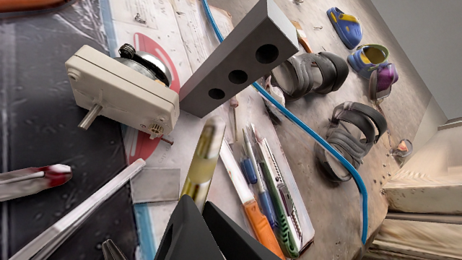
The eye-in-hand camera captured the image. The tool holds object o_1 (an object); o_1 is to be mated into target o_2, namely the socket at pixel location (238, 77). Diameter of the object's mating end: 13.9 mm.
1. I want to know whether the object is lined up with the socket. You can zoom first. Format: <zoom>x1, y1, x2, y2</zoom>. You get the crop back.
<zoom>140, 20, 320, 200</zoom>
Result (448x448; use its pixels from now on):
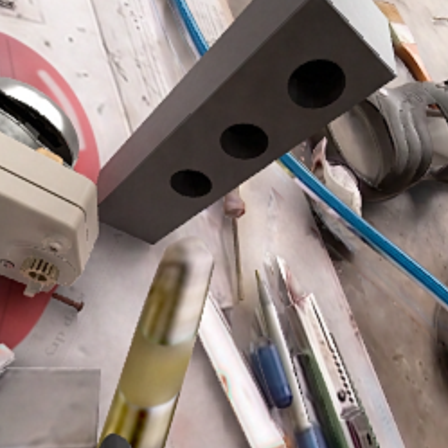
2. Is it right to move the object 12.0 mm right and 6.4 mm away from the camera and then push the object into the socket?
Not yet. Swing the object's tail end 8.8° right, pivoting on its leading end. Then make that move, and guide it straight in.
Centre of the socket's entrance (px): (244, 142)
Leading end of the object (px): (194, 241)
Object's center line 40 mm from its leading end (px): (149, 388)
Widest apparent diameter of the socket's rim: 48 px
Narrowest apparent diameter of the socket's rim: 36 px
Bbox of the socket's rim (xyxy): [219, 123, 268, 159]
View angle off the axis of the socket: 45.2°
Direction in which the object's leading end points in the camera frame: [0.22, -0.87, 0.44]
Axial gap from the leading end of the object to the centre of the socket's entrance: 43.9 mm
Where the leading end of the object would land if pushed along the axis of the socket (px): (208, 123)
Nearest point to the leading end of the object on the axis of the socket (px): (236, 257)
